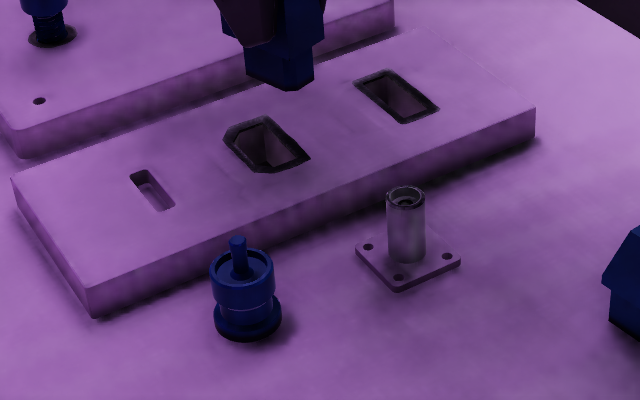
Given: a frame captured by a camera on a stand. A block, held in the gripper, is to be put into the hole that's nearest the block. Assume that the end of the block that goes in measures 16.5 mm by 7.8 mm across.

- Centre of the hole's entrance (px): [262, 146]
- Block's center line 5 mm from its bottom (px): [275, 57]
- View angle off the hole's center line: 55.3°
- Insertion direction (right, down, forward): [0.07, 0.79, 0.61]
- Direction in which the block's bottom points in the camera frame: [0.06, 0.80, 0.60]
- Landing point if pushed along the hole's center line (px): [282, 131]
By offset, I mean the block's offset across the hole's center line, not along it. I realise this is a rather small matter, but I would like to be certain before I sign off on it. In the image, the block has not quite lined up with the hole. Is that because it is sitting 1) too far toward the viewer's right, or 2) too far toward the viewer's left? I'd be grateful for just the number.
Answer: 1
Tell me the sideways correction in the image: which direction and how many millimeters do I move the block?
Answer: Left, 5.3 mm
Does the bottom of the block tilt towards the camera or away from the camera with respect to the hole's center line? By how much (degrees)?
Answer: Towards, 0.3°
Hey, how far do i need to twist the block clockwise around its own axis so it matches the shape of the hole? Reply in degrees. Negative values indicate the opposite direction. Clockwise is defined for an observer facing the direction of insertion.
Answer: 18.4
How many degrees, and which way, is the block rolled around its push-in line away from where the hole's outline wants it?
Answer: 18.4° counterclockwise.
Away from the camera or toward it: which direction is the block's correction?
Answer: Toward the camera.
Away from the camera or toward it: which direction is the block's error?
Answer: Away from the camera.
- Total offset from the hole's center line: 7.5 mm
